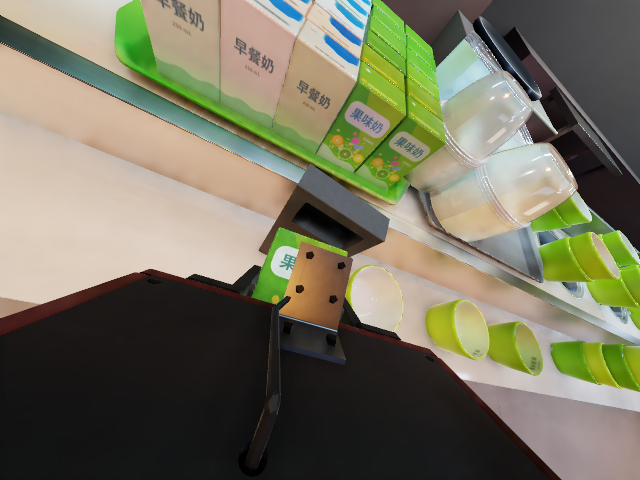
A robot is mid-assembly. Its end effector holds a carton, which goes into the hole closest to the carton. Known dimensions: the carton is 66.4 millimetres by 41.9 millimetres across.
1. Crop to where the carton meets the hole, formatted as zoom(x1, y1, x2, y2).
zoom(250, 170, 390, 310)
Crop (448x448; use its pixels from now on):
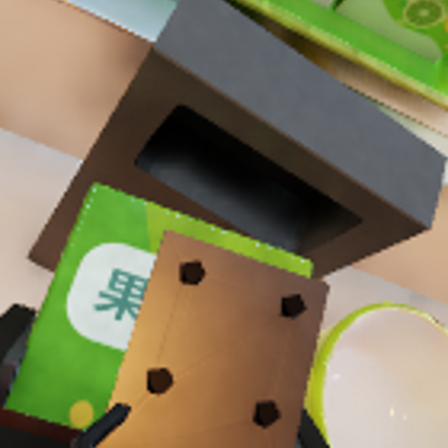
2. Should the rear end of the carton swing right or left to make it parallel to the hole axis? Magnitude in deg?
Left, 7°
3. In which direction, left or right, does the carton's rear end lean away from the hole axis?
Right
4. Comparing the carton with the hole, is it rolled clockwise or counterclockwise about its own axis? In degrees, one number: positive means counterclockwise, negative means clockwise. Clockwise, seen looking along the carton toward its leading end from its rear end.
10
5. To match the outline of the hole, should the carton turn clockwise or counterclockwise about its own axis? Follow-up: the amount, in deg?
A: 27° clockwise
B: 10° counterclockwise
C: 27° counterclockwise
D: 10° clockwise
D
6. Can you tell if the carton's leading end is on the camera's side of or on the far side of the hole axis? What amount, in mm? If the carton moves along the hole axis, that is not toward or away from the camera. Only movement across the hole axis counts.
Far side, 2.2 mm
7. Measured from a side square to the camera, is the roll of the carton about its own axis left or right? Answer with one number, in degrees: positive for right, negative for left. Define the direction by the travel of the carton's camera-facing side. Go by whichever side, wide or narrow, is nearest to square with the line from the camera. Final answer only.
7
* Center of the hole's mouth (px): (243, 190)
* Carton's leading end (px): (189, 249)
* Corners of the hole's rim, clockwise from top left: (178, 100), (367, 221), (293, 260), (130, 163)
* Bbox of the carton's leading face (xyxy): [79, 178, 315, 305]
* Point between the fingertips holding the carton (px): (142, 395)
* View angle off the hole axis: 57°
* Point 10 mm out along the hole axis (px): (232, 216)
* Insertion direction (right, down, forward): [0.34, -0.80, 0.49]
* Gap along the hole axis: 25.5 mm
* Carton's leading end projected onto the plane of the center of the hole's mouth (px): (218, 184)
